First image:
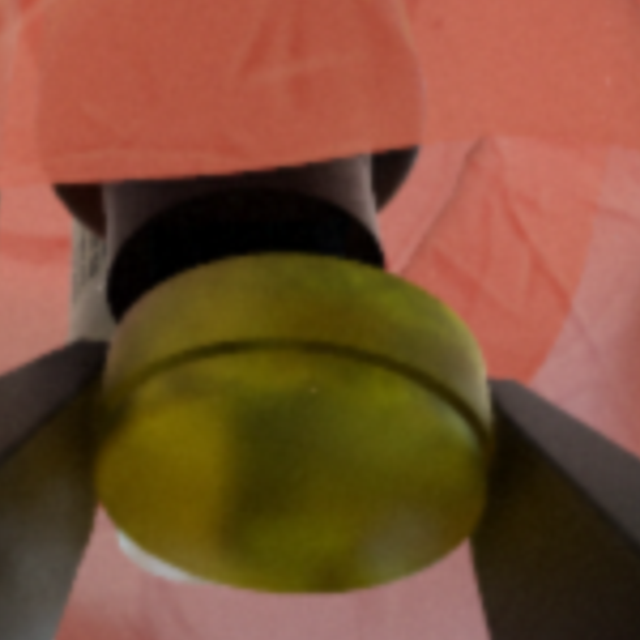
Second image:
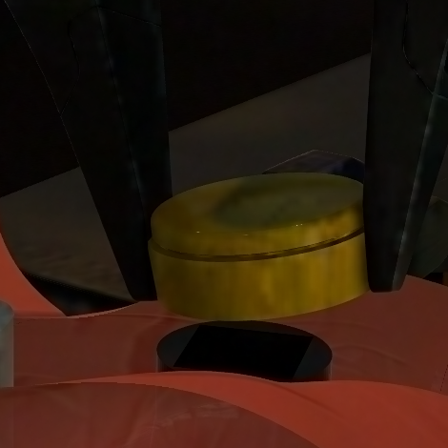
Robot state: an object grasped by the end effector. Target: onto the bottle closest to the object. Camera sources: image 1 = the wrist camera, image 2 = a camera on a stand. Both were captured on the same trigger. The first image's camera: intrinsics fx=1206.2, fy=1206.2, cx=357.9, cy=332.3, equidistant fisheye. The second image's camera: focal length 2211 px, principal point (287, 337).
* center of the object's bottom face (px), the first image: (296, 385)
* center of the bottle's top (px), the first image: (247, 289)
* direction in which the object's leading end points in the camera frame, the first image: [0.02, -0.76, 0.65]
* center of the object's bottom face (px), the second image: (269, 283)
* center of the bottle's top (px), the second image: (244, 351)
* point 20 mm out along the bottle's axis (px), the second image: (249, 244)
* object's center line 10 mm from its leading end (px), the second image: (263, 228)
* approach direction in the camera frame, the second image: [-0.05, 0.93, 0.36]
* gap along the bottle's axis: 13 mm
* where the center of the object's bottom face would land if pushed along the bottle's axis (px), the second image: (266, 354)
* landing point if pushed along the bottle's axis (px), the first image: (283, 289)

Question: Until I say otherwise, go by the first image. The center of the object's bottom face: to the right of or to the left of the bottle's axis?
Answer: right

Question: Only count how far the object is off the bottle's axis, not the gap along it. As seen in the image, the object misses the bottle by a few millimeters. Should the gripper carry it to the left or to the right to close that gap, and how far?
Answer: To the left, 4 mm

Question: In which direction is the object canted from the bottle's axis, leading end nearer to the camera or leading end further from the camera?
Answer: further

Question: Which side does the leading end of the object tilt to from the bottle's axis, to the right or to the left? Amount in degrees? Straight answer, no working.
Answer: 9.2° right

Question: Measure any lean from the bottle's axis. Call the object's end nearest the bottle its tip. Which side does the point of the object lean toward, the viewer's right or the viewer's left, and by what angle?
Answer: The viewer's right, 9.2°

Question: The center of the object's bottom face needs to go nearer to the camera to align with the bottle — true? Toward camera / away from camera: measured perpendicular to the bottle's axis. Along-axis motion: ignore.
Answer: yes
